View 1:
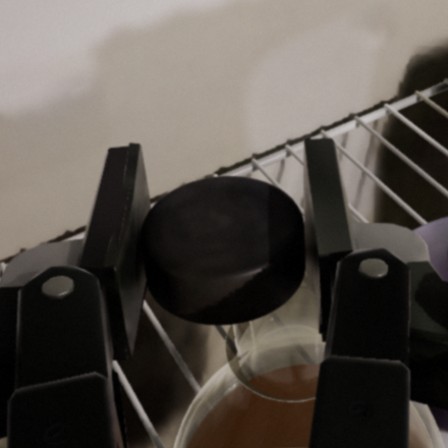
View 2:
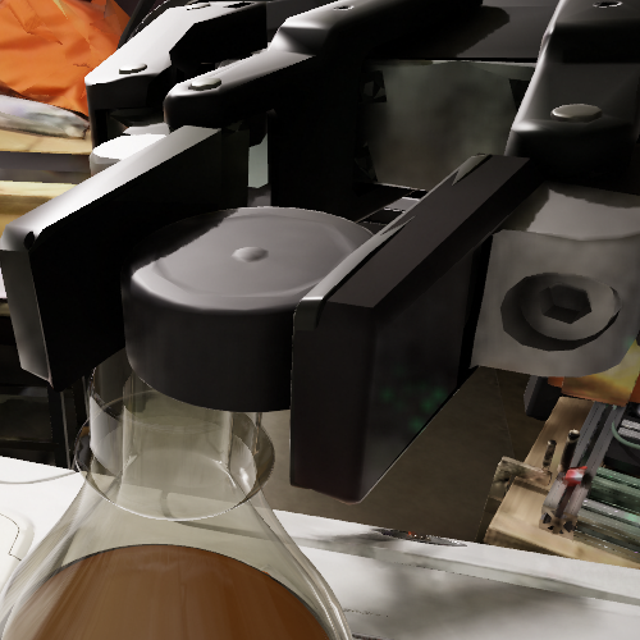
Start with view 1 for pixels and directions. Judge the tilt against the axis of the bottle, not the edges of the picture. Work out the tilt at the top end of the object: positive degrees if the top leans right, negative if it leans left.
+3°
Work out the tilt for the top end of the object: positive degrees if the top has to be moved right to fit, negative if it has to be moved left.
-3°
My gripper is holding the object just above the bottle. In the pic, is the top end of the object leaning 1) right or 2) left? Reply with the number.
1
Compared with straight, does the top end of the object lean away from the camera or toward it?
away
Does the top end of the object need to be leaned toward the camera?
Yes
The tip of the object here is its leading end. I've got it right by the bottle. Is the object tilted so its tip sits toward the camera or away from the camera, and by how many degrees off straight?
Tip toward the camera, 3°
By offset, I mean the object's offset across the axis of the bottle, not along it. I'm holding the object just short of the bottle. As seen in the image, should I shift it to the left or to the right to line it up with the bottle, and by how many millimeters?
To the right, 11.7 mm
